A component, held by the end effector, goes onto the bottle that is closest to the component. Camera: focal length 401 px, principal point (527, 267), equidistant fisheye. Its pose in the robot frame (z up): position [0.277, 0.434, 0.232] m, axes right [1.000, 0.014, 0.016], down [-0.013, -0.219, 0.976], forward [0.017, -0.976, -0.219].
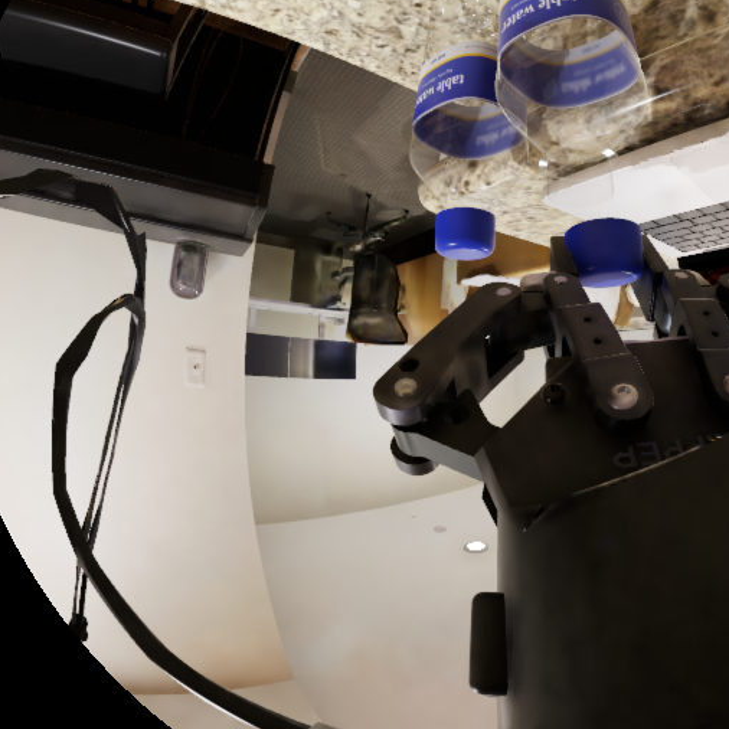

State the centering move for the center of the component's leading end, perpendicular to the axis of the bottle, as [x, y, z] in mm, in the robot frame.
[-9.9, 11.9, 0.0]
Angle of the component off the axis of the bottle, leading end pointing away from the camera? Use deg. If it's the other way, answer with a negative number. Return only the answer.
+4
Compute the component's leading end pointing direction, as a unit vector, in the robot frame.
[-0.01, -0.08, -1.00]
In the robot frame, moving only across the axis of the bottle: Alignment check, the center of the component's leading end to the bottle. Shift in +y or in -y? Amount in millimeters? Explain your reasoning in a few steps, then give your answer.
Move right ≈ -7.5 mm, along [0.98, 0.19, 0.00]
Move away from the camera ≈ -13.5 mm, along [0.19, -0.98, 0.00]
y: -7.5 × 0.19 + -13.5 × -0.98 = 11.8 mm
Final answer: +y, 11.8 mm
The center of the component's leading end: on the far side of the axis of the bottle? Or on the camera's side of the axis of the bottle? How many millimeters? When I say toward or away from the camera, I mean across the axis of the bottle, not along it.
Far side, 13.5 mm
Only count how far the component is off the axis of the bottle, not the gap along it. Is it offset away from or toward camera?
Away
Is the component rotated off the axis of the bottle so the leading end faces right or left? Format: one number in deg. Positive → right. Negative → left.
-1
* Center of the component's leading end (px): (602, 233)
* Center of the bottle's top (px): (581, 195)
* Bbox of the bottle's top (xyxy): [548, 182, 613, 207]
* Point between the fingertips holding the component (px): (598, 255)
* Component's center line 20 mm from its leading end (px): (606, 280)
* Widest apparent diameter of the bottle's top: 65 px
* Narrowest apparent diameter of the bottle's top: 25 px
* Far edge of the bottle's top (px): (582, 207)
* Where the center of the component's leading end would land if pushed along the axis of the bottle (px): (600, 207)
